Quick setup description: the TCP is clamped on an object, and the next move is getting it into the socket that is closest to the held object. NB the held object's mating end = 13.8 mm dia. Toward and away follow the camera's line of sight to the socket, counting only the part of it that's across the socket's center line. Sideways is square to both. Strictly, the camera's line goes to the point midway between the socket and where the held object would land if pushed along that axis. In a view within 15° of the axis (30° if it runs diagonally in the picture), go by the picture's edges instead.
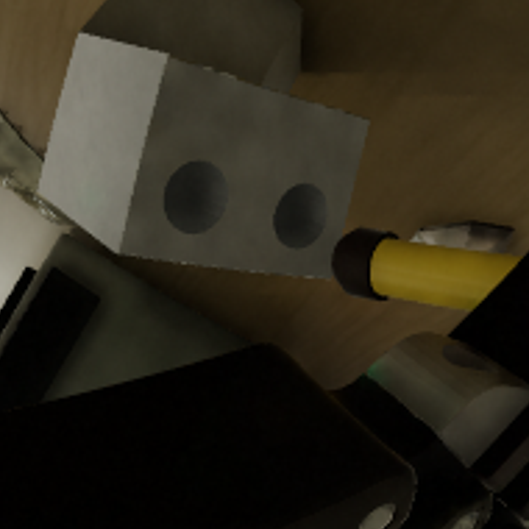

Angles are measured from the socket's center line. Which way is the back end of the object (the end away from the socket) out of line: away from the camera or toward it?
Away from the camera
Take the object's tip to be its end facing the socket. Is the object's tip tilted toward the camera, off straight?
Yes.
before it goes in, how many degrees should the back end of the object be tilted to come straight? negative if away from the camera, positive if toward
+11.2°
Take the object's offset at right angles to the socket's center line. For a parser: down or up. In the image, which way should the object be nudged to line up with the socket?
up
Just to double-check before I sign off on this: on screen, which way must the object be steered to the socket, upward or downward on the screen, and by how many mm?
Upward, 4.8 mm
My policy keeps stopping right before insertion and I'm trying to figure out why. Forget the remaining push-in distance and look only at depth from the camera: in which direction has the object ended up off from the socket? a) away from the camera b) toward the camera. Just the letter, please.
b
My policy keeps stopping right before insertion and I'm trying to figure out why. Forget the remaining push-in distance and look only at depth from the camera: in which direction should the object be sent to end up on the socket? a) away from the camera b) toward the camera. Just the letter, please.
a
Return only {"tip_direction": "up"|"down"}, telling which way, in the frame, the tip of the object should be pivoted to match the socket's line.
{"tip_direction": "up"}
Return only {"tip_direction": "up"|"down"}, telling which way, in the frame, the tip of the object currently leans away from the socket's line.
{"tip_direction": "down"}
